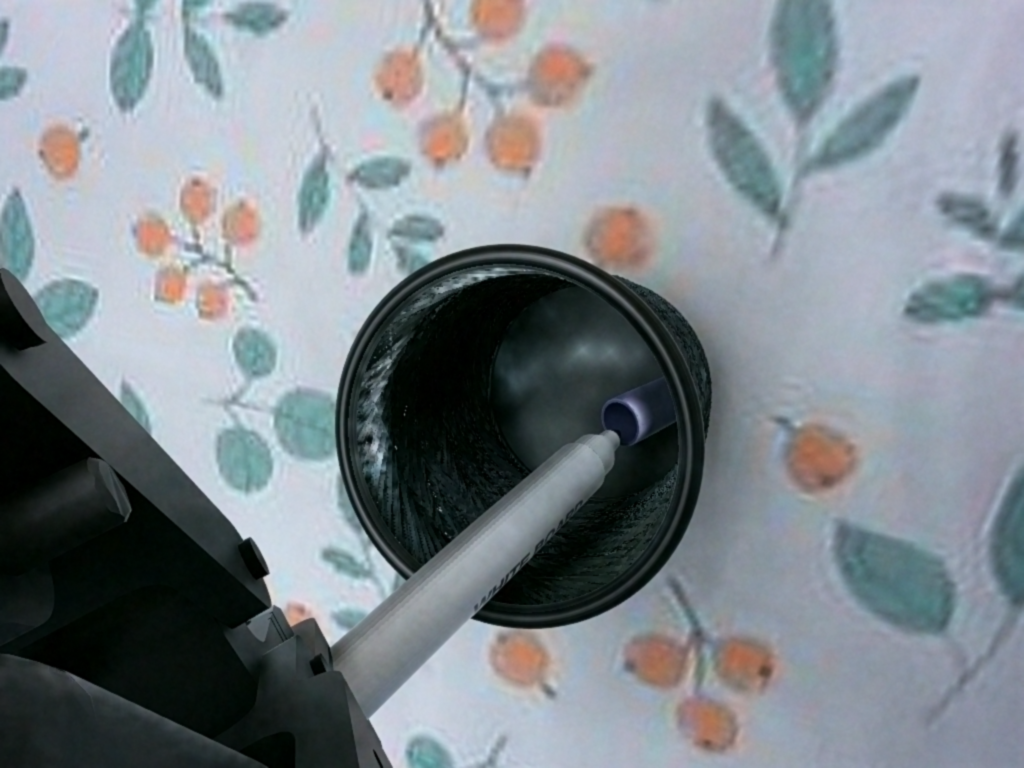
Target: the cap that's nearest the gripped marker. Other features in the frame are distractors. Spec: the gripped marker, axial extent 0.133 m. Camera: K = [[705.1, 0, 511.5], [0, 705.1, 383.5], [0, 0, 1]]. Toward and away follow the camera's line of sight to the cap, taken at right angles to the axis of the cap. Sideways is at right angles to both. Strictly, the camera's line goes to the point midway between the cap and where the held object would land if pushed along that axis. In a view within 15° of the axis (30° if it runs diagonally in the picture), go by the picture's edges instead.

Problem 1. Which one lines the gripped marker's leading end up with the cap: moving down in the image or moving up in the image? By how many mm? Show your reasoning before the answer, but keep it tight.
Leading end at (618, 432), cap at (619, 422)
Gap along the axis ≈ 3.0 mm
Pushed straight in, it lands at (624, 429)
Its miss has a component of 7.7 px down in the image
Scale that way ≈ 3.2 px/mm
Offset = 7.7 / 3.2 = 2.4 mm
=> 2.4 mm up
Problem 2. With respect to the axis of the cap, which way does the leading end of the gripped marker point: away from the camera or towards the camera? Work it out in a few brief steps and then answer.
If it were straight, the gripped marker would be seen about 46° from end-on
It's seen about 34° from end-on
Its back end leans 46 - 34 = 12° towards the camera, so its leading end points away from the camera
=> Away
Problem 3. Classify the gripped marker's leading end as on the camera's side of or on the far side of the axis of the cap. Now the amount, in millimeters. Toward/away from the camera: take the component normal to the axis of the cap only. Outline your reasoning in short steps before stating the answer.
Leading end at (618, 432), cap at (619, 422)
Gap along the axis ≈ 3.0 mm
Pushed straight in, it lands at (624, 429)
Its miss has a component of 1.2 px towards the camera
Scale that way ≈ 2.25 px/mm
Offset = 1.2 / 2.25 = 0.5 mm
=> 0.5 mm to the camera's side
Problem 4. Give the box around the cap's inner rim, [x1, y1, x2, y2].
[603, 402, 637, 443]
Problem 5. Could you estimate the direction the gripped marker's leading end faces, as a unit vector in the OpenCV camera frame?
[0.53, -0.33, 0.78]
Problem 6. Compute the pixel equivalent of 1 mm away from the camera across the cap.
2.2
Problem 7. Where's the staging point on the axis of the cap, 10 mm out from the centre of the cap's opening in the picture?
(598, 432)
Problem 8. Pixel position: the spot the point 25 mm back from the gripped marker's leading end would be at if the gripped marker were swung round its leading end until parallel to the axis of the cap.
(562, 459)
